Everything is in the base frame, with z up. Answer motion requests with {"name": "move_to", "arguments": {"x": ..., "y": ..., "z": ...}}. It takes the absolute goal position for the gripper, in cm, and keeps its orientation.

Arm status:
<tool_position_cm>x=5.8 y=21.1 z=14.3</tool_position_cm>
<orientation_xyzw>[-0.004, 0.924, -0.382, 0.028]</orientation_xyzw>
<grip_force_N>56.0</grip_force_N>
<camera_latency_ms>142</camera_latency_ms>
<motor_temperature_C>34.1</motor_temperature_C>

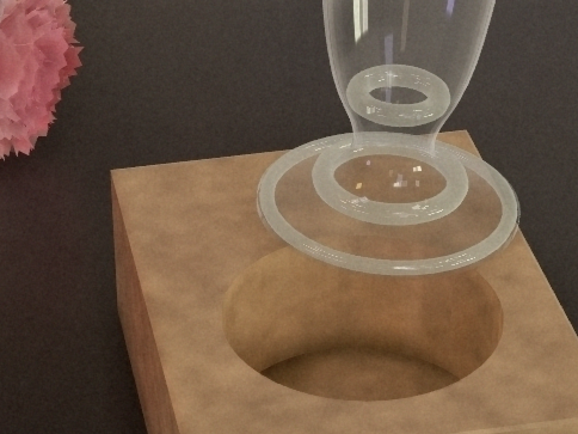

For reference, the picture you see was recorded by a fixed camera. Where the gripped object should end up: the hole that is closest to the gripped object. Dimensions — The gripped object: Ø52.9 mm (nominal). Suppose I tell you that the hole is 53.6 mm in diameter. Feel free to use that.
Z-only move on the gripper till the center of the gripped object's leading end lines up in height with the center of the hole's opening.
{"name": "move_to", "arguments": {"x": 5.8, "y": 21.1, "z": 14.1}}
